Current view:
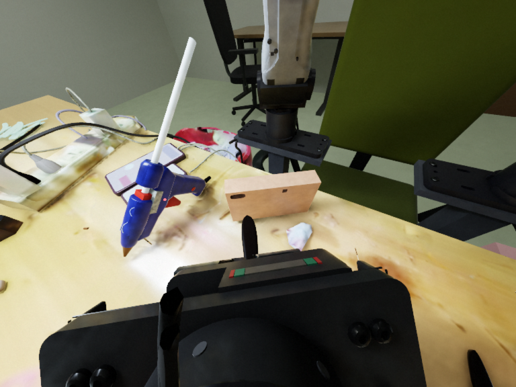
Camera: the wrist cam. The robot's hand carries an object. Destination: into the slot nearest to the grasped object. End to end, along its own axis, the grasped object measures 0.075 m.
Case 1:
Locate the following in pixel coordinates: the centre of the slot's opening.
(237, 196)
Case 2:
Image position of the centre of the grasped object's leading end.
(247, 216)
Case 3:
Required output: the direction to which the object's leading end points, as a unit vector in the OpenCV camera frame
[-0.12, -0.80, 0.59]
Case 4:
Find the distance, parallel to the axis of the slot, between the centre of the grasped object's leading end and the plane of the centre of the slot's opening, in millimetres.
28 mm
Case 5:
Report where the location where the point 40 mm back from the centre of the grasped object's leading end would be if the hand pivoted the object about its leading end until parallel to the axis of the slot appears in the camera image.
(251, 252)
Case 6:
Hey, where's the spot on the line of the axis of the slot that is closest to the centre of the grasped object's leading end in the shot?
(239, 216)
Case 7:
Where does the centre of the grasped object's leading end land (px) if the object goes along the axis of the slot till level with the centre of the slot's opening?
(245, 196)
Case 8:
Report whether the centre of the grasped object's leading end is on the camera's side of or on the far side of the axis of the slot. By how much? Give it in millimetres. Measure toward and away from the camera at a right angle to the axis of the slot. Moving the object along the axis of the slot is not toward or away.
far side, 2 mm
